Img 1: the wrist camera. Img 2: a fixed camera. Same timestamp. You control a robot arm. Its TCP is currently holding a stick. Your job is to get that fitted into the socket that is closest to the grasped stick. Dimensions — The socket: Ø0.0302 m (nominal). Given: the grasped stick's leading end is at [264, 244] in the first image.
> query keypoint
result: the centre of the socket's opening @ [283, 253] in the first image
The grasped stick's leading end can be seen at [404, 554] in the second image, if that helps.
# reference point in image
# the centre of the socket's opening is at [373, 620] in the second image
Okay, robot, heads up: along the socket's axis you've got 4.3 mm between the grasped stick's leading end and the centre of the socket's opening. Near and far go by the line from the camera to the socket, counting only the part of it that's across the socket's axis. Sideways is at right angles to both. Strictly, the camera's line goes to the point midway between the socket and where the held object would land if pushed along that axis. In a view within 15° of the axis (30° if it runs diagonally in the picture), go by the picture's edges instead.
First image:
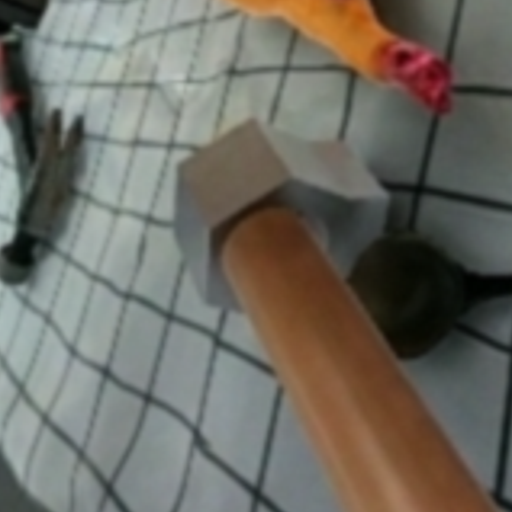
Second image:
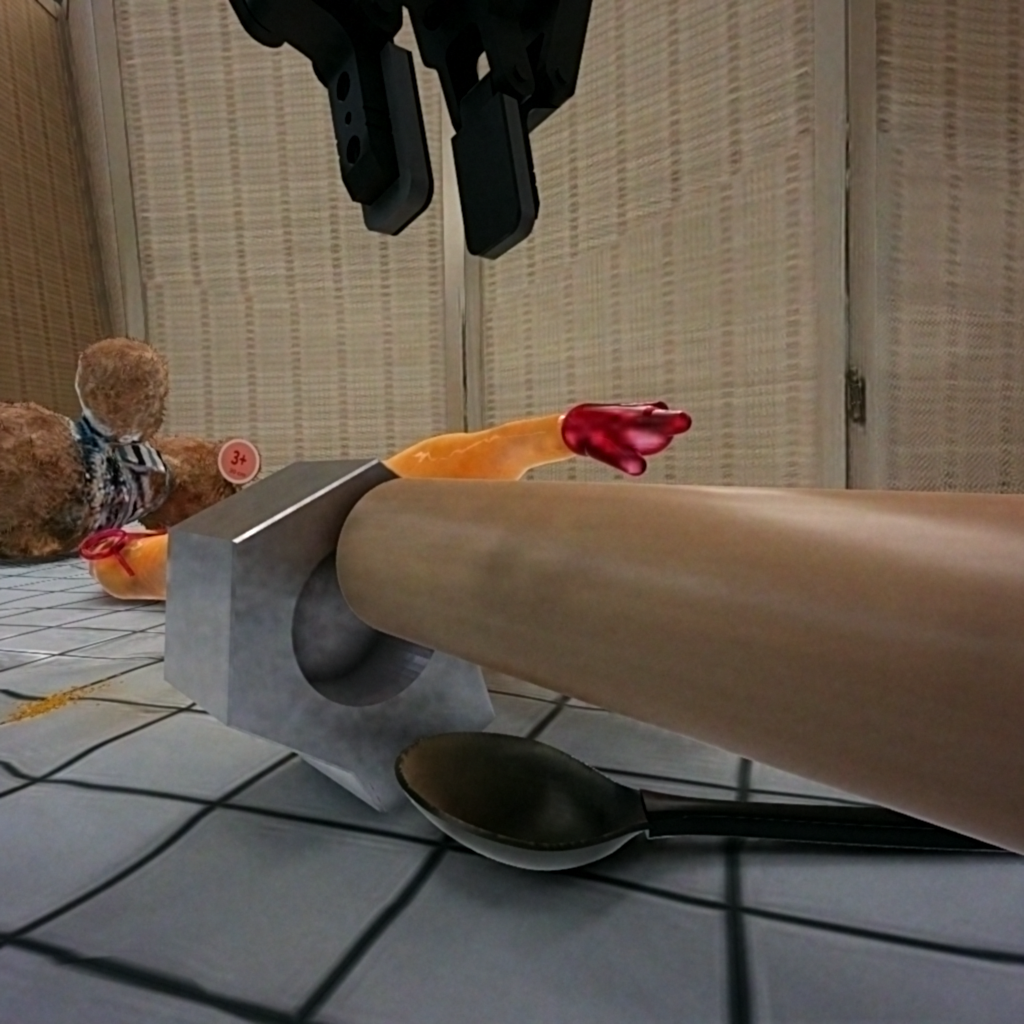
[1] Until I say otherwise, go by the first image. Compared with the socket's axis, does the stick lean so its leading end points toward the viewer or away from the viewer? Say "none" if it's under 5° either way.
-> none
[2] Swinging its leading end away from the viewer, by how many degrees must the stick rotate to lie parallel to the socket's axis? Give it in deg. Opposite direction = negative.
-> 1
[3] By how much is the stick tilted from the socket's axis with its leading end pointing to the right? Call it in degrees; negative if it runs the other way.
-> 0
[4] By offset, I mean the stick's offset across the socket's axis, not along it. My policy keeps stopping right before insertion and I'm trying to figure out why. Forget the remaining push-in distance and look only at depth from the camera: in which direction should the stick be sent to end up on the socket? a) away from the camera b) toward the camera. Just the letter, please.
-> a
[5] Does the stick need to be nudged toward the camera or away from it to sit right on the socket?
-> Away from it
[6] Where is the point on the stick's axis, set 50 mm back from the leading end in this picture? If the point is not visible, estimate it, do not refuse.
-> [342, 378]
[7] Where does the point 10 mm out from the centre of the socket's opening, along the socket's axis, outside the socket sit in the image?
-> [296, 275]
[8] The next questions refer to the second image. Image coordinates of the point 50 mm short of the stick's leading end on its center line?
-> [632, 596]
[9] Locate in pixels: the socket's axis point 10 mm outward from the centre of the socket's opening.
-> [404, 629]
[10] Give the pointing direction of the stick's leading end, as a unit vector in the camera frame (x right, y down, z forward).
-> [-0.66, -0.05, 0.75]
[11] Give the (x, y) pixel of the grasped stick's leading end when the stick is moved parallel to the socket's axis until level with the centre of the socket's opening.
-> [390, 552]
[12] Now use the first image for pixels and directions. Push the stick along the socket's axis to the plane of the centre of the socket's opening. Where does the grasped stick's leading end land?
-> [259, 235]
